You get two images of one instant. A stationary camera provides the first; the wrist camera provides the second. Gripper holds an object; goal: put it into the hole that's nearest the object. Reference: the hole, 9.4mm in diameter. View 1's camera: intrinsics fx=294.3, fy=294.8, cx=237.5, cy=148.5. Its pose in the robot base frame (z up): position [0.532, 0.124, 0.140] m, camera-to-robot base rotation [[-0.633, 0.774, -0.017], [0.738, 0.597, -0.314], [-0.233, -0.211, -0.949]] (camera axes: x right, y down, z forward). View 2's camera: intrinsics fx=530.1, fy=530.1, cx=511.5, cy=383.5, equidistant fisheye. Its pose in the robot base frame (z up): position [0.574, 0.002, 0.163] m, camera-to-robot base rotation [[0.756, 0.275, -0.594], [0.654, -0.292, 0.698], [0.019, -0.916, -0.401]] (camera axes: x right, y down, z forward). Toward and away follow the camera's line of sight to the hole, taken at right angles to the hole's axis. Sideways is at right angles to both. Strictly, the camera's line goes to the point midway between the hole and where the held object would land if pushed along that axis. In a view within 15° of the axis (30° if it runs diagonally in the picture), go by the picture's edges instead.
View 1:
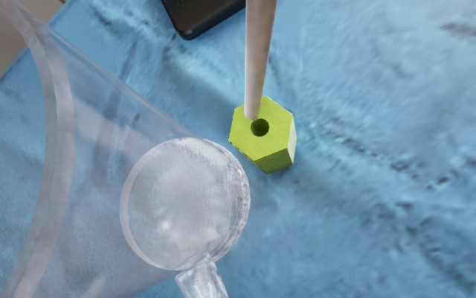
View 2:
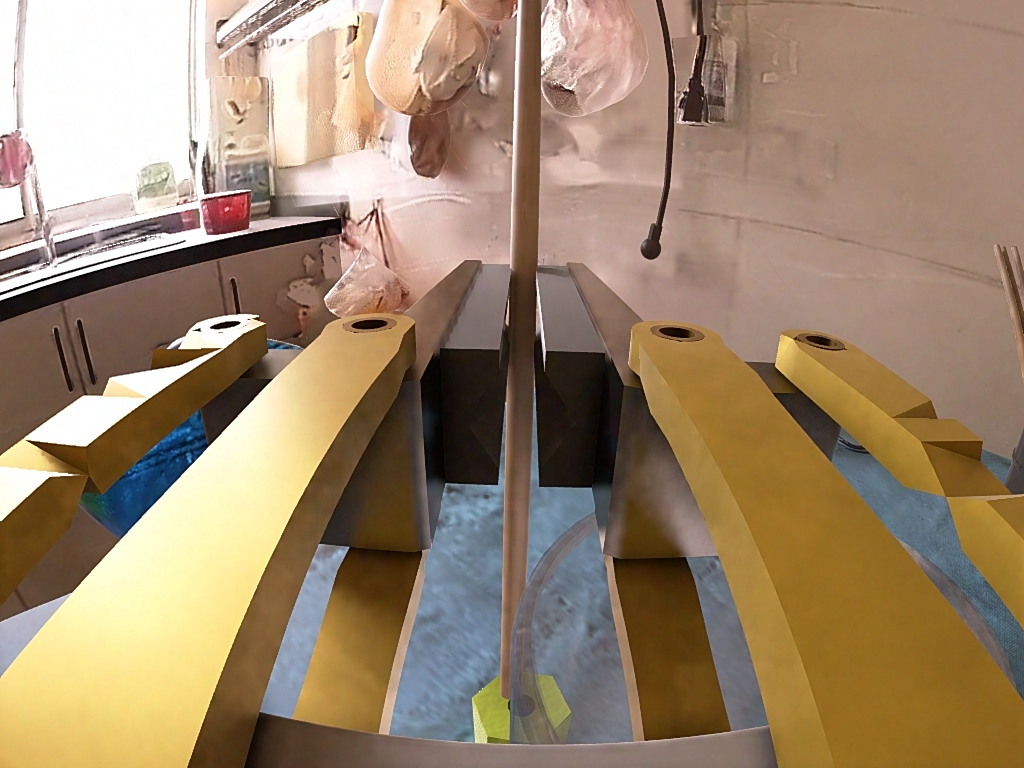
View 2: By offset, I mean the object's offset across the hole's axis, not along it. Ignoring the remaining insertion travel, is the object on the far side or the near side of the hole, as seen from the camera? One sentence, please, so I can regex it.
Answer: It is on the near side.

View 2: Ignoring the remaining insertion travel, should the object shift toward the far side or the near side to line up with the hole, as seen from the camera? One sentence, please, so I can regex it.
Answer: It should shift toward the far side.

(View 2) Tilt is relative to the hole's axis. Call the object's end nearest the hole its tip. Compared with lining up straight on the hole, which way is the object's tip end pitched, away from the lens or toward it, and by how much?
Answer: Toward the lens, 12.5°

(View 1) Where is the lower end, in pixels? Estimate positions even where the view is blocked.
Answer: (251, 113)

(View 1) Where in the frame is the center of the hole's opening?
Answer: (259, 127)

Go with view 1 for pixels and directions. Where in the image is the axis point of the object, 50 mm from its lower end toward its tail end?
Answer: (256, 57)

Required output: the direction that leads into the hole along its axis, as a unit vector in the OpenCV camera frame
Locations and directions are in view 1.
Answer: [0.23, 0.21, 0.95]

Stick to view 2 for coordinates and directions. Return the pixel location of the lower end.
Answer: (510, 693)

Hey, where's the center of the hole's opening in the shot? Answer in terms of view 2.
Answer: (521, 705)

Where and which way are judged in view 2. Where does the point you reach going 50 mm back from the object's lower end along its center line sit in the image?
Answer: (515, 564)

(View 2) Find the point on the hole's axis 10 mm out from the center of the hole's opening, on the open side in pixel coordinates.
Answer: (522, 689)

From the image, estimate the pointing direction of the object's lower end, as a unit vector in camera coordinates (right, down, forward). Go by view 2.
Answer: [-0.02, 0.98, 0.19]

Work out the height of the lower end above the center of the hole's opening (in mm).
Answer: 10.4 mm

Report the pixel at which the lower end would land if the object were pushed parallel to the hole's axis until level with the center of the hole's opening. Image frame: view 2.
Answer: (510, 709)

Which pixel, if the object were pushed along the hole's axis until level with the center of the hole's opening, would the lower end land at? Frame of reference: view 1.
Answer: (255, 120)

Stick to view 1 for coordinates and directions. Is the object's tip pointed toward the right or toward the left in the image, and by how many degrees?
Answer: Toward the left, 10.9°

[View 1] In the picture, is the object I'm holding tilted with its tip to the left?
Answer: Yes
